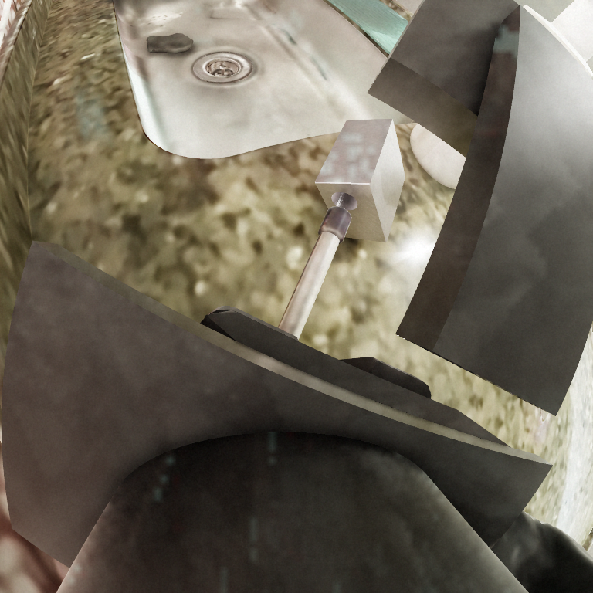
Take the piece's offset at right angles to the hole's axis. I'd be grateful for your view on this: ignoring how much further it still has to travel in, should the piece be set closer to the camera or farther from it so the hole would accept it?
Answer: closer
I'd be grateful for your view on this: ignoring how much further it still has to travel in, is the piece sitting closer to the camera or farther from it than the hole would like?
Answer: farther
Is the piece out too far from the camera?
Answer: Yes
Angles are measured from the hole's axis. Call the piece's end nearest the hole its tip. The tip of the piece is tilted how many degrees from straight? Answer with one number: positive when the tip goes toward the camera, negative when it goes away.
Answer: -1.7°
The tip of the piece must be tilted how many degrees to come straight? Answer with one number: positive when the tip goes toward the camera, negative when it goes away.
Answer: +1.7°
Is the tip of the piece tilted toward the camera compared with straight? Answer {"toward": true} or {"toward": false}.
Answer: {"toward": false}
